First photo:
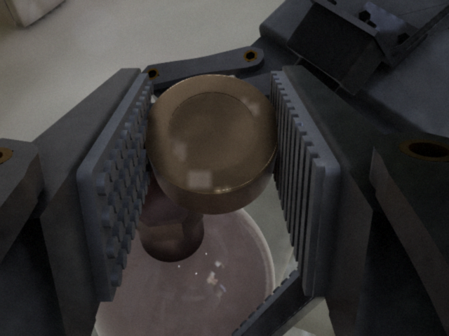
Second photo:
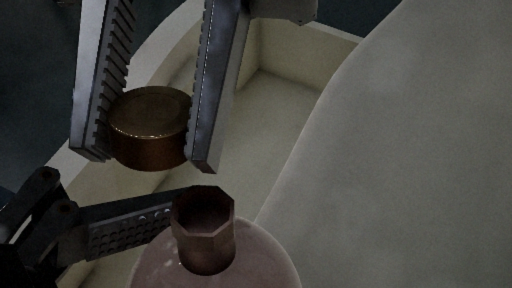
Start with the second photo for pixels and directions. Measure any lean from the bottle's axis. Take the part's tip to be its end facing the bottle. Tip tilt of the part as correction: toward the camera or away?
As correction, the tip should be tilted 10° away from the camera.

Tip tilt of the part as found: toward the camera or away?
As found, the tip is tilted 10° toward the camera.

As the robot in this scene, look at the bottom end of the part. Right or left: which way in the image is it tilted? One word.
left

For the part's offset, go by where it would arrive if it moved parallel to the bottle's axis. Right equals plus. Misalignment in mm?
-12.7 mm

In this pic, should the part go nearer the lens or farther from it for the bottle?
Nearer
